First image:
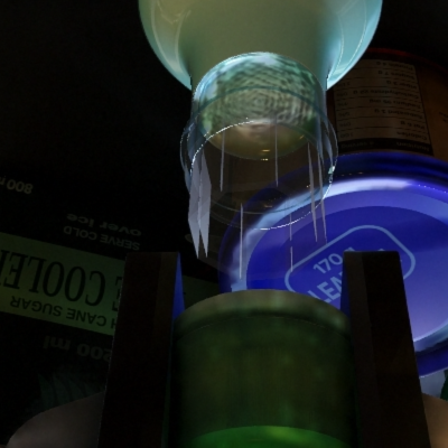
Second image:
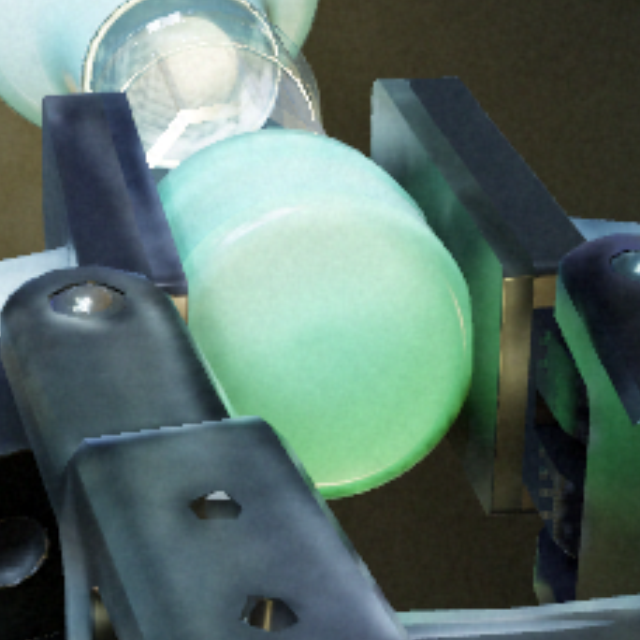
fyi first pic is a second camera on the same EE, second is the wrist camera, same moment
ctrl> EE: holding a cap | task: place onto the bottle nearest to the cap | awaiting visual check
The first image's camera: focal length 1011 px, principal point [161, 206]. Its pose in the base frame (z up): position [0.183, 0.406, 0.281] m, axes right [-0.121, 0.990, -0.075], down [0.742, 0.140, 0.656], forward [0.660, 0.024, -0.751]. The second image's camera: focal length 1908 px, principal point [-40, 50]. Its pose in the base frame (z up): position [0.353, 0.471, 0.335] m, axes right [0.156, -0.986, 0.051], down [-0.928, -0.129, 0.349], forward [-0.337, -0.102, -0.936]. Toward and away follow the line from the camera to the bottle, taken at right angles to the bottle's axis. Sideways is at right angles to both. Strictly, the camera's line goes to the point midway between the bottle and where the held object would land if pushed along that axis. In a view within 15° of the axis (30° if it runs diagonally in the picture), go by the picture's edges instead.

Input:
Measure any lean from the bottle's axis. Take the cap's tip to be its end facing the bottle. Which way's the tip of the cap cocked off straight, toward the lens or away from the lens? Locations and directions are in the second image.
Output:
Away

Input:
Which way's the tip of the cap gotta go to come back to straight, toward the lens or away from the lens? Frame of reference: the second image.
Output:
Toward

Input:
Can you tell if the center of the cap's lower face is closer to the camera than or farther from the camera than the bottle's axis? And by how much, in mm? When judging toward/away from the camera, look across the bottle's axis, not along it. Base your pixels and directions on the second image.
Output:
closer, 1.9 mm

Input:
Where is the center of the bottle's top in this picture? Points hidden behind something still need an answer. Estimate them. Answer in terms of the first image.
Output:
[257, 233]

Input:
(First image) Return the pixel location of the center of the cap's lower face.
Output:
[260, 342]

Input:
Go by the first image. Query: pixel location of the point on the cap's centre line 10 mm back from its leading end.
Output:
[262, 409]

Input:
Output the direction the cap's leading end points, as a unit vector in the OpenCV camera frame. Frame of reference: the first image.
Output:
[0.04, -0.77, 0.63]

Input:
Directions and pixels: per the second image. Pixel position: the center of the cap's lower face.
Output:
[271, 272]

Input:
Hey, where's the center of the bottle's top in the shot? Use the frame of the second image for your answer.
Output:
[234, 196]

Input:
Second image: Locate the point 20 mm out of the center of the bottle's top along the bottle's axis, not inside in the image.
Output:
[277, 294]

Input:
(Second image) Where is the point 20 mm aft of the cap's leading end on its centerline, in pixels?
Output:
[319, 352]

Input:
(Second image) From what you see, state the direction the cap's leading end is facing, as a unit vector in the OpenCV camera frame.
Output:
[-0.02, -0.19, 0.98]

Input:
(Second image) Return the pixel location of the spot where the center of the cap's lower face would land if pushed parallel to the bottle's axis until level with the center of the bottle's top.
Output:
[229, 178]

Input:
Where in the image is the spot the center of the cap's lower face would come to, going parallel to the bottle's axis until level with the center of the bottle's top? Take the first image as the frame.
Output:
[261, 242]
